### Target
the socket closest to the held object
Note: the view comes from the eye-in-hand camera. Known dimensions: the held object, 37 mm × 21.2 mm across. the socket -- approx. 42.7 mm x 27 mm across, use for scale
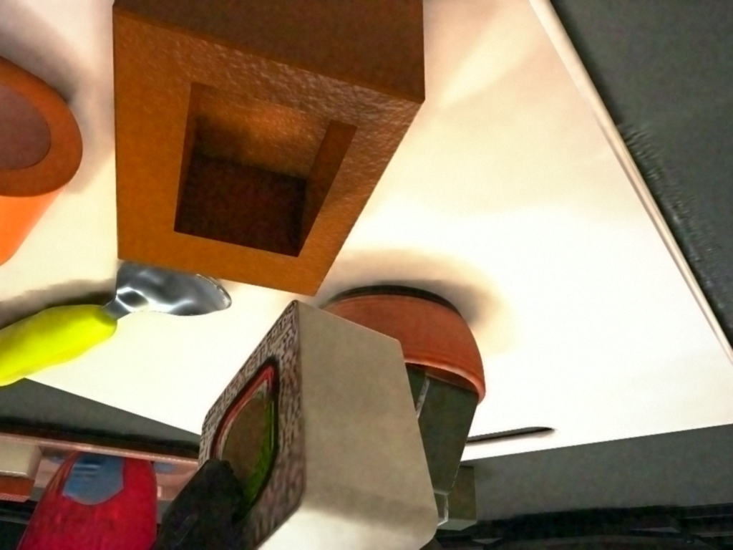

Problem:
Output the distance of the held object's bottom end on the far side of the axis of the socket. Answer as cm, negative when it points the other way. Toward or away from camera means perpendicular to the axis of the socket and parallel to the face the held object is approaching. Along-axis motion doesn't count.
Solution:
1.66
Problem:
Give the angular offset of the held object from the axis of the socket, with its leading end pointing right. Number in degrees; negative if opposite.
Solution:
-4.9
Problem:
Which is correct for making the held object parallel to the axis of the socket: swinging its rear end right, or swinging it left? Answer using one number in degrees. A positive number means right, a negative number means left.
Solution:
-4.9
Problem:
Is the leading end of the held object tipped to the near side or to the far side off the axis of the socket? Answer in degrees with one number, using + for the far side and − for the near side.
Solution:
20.0
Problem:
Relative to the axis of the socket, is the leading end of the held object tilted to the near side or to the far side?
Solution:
far side
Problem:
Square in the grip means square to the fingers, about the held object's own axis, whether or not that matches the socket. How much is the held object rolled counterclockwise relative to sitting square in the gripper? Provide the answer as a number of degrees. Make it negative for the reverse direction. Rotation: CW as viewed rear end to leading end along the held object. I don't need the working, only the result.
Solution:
-1.3
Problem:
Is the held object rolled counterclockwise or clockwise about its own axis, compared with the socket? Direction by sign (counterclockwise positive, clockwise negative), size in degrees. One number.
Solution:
-15.7
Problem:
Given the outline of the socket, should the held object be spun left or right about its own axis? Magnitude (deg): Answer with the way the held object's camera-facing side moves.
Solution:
15.7° left
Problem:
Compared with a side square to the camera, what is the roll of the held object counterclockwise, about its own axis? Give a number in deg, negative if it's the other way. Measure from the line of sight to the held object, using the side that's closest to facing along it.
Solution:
-31.2
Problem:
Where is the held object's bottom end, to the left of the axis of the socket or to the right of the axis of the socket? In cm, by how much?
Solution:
1.24 cm right
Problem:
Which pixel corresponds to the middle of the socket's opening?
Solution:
[254, 185]
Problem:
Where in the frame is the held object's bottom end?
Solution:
[297, 376]
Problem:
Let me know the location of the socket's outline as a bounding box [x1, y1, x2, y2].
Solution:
[173, 80, 358, 257]
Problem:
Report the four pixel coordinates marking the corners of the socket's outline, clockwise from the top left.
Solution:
[191, 80], [358, 126], [298, 257], [173, 231]
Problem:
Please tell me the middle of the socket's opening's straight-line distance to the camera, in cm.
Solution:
11.6 cm
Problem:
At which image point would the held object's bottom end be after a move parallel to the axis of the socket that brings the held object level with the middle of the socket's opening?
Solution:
[310, 243]
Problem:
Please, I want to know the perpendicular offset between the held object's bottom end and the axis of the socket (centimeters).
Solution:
2.07
